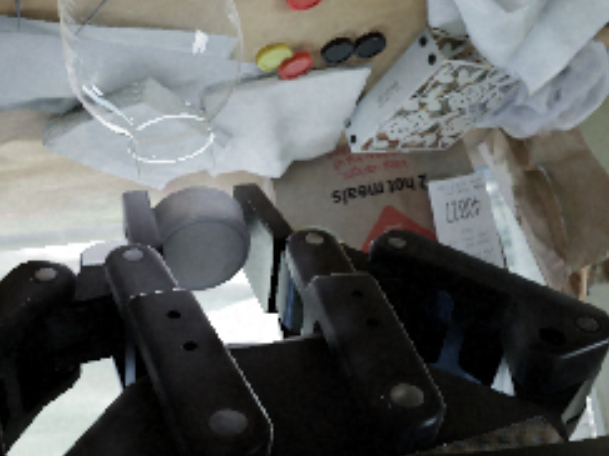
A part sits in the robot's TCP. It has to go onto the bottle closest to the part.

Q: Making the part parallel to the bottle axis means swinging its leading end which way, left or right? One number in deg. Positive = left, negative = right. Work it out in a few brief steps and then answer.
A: Leading end at [193, 228]
10 mm back along its center line: [200, 251]
If it were straight, that would be at [199, 262]
The difference has a component of 2.2 px right
At about 3.76 px/mm, that's 2.2 / 3.76 = 0.6 mm
Its rear end leans asin(0.6 / 10) = 3° that way, so its leading end points left
So: -3

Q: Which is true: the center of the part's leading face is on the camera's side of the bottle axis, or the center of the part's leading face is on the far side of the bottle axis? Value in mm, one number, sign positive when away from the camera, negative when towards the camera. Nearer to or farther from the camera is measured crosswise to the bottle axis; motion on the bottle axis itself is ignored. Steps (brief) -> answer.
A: Leading end at [193, 228], bottle at [171, 143]
Gap along the axis ≈ 31.7 mm
Pushed straight on, it lands at [175, 130]
Its miss has a component of 11.6 px towards the camera
Scale that way ≈ 1.63 px/mm
Offset = 11.6 / 1.63 = 7.1 mm
So: -7.1

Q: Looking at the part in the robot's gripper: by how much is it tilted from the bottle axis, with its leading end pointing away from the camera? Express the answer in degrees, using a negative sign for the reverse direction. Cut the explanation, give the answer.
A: 30

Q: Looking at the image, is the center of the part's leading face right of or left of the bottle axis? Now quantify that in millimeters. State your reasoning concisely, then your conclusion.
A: Leading end at [193, 228], bottle at [171, 143]
Gap along the axis ≈ 31.7 mm
Pushed straight on, it lands at [175, 130]
Its miss has a component of 5.8 px right
Scale that way ≈ 3.27 px/mm
Offset = 5.8 / 3.27 = 1.8 mm
So: Right, 1.8 mm
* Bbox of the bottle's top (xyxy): [128, 119, 215, 164]
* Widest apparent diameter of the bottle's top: 88 px
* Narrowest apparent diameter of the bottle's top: 43 px
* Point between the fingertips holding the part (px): [188, 216]
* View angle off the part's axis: 39°
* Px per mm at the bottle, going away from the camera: 1.6
